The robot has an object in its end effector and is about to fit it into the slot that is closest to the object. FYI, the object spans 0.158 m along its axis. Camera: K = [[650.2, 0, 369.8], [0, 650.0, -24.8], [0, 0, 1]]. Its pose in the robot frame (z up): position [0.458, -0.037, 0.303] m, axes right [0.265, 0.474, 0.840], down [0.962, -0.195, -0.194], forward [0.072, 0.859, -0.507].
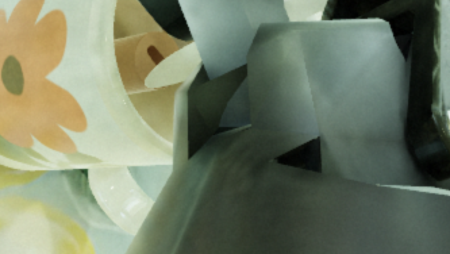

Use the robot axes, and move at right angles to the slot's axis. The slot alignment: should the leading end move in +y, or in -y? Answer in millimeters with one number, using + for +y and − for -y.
17.5
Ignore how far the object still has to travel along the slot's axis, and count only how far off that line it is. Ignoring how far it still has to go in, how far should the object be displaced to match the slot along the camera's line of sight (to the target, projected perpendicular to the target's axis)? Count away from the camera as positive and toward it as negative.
+16.2 mm
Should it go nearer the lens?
No
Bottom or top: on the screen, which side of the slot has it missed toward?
bottom
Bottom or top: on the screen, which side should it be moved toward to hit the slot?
top
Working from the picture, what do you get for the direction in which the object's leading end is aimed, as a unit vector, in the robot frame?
[0.21, -0.12, -0.97]
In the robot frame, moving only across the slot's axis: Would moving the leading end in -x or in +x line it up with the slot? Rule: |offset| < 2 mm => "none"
-x
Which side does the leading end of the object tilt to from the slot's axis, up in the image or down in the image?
down
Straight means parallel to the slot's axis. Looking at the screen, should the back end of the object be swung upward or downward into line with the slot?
downward
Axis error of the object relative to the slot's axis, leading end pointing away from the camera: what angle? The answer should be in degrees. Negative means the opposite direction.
-4
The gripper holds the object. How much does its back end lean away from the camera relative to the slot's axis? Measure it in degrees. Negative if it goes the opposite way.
4
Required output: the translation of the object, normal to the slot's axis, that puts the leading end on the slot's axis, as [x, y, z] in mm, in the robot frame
[-5.5, 17.5, 0.0]
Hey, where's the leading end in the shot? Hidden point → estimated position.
(146, 84)
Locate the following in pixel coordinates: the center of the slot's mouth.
(158, 59)
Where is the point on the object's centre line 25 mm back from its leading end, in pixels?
(193, 60)
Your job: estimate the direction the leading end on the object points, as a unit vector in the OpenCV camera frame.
[-0.81, 0.42, 0.41]
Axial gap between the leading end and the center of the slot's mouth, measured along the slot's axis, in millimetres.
10.2 mm
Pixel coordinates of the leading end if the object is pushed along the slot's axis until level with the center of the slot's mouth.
(128, 87)
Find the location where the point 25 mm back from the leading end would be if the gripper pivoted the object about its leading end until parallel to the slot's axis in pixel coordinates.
(193, 77)
